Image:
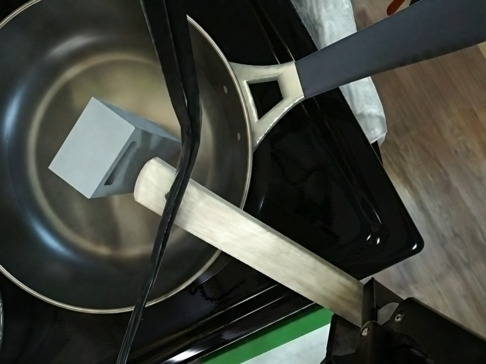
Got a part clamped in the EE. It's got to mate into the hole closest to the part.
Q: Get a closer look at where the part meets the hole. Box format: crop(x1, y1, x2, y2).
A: crop(30, 94, 300, 364)
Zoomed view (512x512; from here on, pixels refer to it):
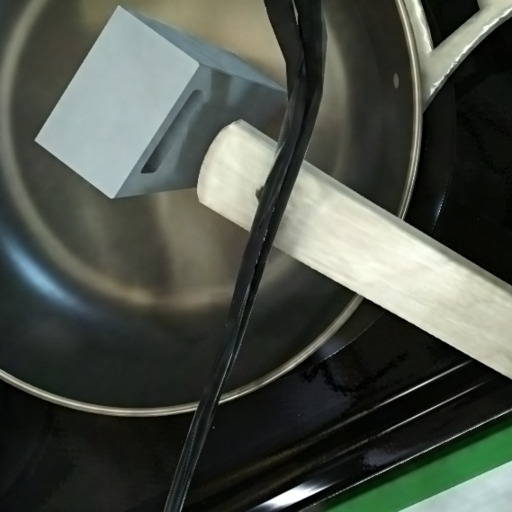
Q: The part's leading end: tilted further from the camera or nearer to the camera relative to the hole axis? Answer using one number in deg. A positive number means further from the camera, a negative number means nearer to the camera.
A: -5
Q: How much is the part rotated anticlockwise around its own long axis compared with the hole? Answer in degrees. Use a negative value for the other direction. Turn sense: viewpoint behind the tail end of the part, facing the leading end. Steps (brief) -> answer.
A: Across its leading end, its midline runs from (196, 182) to (221, 124)
Matched to the hole, that would run from (191, 185) to (226, 123)
So it's rolled about 17° anticlockwise
Answer: 17
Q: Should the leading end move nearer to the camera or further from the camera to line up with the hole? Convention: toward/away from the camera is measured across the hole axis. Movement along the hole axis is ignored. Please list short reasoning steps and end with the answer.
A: Leading end at (208, 154), hole at (173, 132)
Gap along the axis ≈ 13.6 mm
Pushed straight in, it lands at (170, 125)
Its miss has a component of 6.8 px nearer to the camera
Scale that way ≈ 1.64 px/mm
Offset = 6.8 / 1.64 = 4.1 mm
Answer: further
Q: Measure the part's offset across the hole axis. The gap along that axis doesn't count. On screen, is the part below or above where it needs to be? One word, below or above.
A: above
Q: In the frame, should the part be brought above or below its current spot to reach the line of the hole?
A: Below
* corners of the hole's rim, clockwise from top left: (193, 88), (208, 91), (155, 172), (138, 173)
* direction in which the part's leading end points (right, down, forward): [-0.86, -0.51, -0.01]
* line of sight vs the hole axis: 65°
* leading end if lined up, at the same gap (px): (211, 159)
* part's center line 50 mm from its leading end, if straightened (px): (354, 261)
